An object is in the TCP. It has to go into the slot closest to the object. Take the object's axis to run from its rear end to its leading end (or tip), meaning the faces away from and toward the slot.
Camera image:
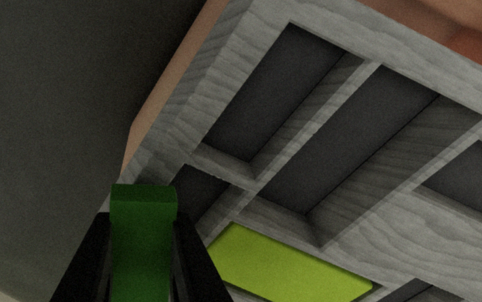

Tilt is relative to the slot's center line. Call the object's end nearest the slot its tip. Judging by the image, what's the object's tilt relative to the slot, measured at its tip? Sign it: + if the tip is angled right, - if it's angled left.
-6°
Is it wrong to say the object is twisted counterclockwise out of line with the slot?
No
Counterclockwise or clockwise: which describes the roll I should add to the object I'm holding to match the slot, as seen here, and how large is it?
Clockwise, 23°.
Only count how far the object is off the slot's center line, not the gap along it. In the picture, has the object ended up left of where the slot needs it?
Yes
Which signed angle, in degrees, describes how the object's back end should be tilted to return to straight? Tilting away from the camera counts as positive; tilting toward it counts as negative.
+8°
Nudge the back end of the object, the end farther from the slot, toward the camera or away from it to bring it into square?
Away from it
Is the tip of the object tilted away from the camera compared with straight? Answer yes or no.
yes
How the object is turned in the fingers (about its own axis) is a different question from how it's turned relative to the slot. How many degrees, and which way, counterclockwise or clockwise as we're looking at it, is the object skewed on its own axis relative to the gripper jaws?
2 degrees clockwise
